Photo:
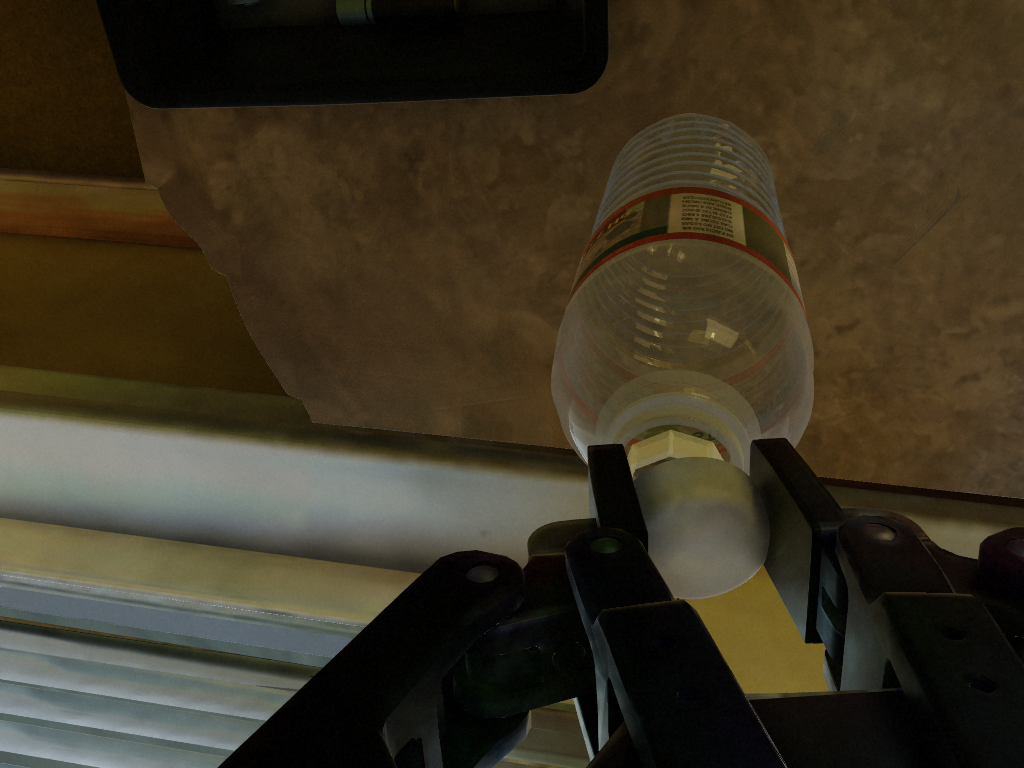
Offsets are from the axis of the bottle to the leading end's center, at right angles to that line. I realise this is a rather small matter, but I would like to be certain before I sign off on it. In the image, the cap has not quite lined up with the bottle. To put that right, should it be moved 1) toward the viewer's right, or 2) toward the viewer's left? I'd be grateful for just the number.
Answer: 2
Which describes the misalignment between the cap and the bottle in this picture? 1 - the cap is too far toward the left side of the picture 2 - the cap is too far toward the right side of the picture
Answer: 2
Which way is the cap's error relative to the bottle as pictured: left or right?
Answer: Right
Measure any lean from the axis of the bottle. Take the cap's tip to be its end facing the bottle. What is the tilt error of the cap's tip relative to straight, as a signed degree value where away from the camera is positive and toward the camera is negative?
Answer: -1.8°
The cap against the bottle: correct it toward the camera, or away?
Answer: away
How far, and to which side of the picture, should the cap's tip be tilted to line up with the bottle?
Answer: 10.5° to the right
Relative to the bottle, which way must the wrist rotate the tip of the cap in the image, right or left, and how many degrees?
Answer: Right, 10.5 degrees
